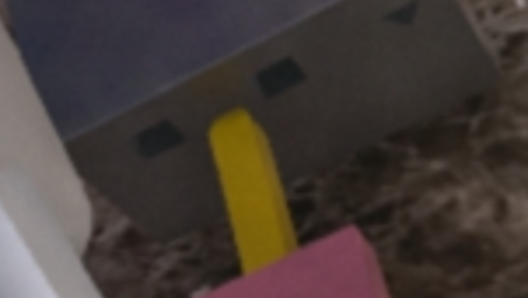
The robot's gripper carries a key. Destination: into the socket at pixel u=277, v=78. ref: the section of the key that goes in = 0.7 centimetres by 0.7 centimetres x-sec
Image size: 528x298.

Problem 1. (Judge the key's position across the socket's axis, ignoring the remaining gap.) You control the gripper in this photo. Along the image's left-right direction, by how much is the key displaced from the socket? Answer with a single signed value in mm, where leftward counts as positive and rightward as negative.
+8.5 mm

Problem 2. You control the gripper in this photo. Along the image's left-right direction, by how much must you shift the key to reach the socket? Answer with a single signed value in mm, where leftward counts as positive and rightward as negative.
-8.5 mm

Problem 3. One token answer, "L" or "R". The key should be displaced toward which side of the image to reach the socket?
R

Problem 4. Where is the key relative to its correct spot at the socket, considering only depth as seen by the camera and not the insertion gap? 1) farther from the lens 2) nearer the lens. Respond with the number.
1

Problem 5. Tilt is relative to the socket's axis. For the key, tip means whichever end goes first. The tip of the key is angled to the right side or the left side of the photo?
It is angled to the right side.

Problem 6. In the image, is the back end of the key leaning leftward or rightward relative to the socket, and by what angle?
Leftward, 3°

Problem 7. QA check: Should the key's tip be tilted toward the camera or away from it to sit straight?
The tip should be tilted 9° toward the camera.

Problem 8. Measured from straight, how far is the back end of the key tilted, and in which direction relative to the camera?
9°, toward the camera

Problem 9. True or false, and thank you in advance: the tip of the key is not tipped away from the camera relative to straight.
False
